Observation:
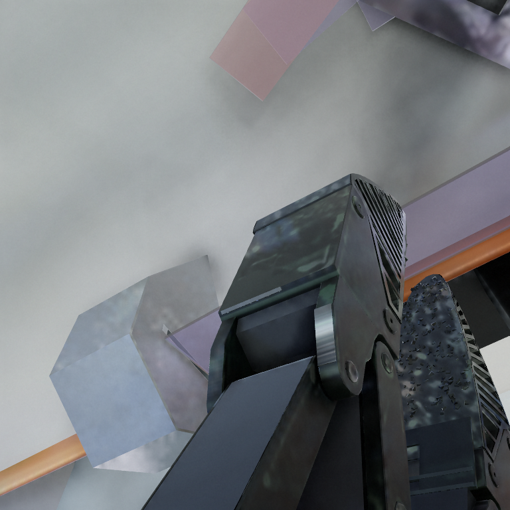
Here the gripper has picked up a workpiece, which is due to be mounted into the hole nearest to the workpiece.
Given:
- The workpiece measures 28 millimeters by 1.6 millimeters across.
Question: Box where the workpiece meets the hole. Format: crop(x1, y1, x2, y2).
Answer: crop(130, 300, 240, 410)
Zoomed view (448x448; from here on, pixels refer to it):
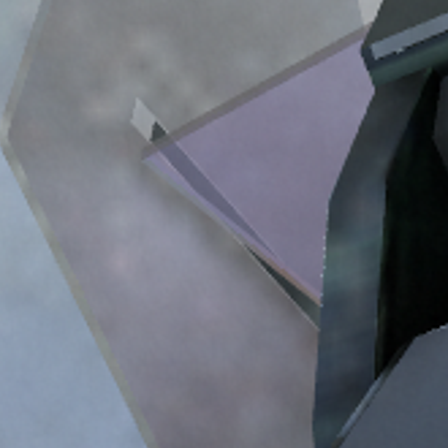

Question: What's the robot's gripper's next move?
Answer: Tilt the workpiece's tail end 3° farther from the camera, pivoting on its leading end. Turn it 9° clockwise, as seen from its tail end. Shift the workpiece 0.004 m farther from the camera. Then slide it straight in.
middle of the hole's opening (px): (245, 233)
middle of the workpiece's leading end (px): (240, 235)
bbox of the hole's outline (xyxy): [149, 119, 333, 342]
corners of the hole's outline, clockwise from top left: (154, 119), (333, 320), (331, 342), (149, 140)
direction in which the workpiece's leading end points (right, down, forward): [-0.82, 0.47, 0.32]
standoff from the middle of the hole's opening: 0.002 m
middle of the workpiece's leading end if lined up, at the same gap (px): (260, 226)
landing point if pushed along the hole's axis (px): (225, 242)
